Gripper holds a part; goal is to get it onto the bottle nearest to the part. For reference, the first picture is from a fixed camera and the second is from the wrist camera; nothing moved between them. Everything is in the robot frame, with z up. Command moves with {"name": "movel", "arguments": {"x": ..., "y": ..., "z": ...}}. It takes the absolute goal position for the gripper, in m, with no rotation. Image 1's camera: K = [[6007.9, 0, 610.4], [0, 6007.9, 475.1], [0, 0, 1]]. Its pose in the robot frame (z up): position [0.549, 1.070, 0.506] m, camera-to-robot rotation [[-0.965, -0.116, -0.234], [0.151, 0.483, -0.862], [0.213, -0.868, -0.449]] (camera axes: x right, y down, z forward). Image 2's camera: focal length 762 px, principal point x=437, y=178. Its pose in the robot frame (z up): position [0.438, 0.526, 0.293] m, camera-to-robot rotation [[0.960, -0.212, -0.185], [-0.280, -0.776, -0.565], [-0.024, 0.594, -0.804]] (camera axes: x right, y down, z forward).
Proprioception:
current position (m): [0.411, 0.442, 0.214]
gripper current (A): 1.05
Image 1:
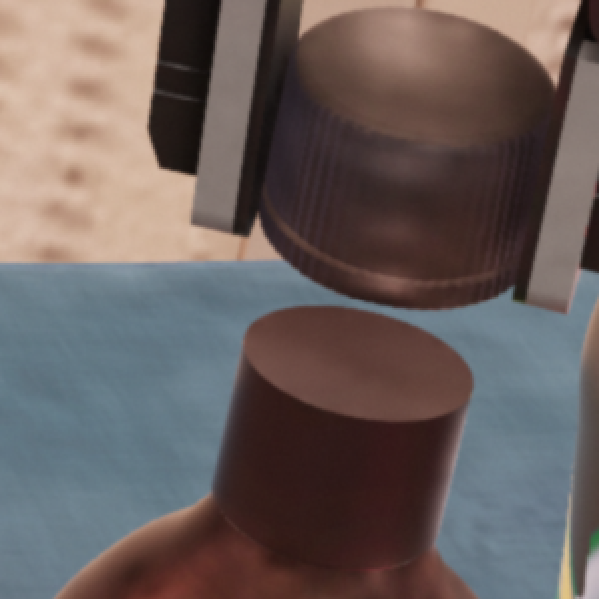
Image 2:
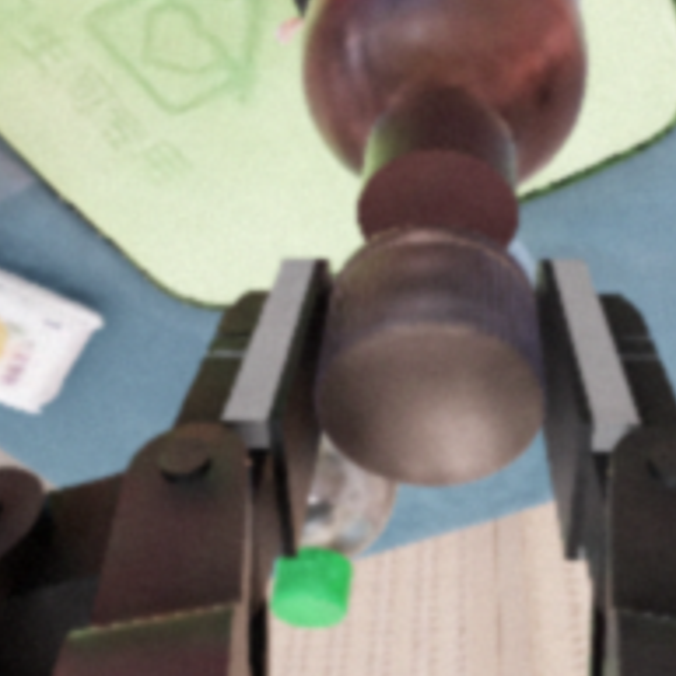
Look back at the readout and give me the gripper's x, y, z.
[0.411, 0.442, 0.214]

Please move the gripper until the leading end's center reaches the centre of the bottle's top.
{"name": "movel", "arguments": {"x": 0.413, "y": 0.449, "z": 0.200}}

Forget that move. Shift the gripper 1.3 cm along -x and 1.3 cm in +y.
{"name": "movel", "arguments": {"x": 0.398, "y": 0.455, "z": 0.214}}
